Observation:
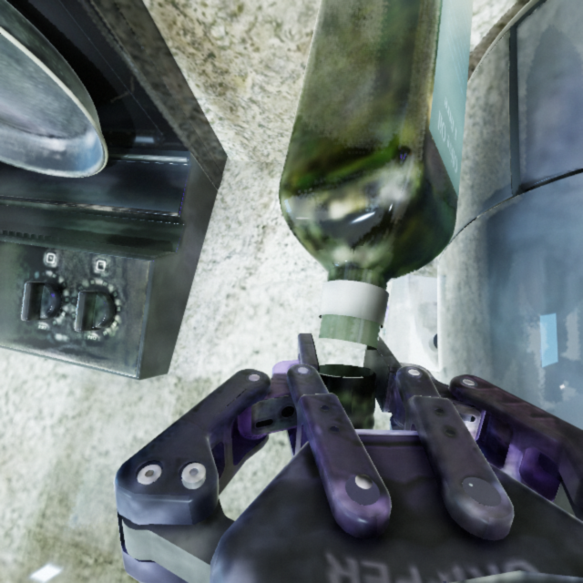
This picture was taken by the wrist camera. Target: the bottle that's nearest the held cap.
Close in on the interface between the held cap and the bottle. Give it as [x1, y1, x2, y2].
[290, 320, 390, 420]
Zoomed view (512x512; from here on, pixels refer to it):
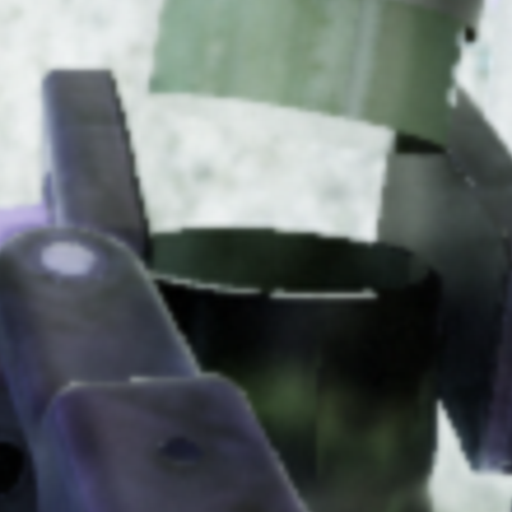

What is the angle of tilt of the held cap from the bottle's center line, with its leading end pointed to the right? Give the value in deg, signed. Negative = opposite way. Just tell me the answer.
-7

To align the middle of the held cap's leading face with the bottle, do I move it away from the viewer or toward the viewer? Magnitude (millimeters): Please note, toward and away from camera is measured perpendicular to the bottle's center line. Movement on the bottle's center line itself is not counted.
Unclear from this view: somewhere between 8 mm toward and 9 mm away. I'd look again from closer, or from another side.

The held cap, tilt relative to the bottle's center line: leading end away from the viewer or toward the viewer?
toward
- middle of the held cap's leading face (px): (271, 258)
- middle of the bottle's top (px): (293, 125)
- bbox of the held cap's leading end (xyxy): [107, 226, 441, 297]
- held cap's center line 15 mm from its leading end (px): (266, 421)
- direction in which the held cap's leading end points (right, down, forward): [0.04, -1.00, 0.03]
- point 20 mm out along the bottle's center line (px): (259, 350)
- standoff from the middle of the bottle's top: 12 mm
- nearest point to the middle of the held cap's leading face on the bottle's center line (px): (273, 256)
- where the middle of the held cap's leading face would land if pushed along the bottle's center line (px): (290, 131)
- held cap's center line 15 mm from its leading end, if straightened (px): (246, 425)
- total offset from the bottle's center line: 6 mm
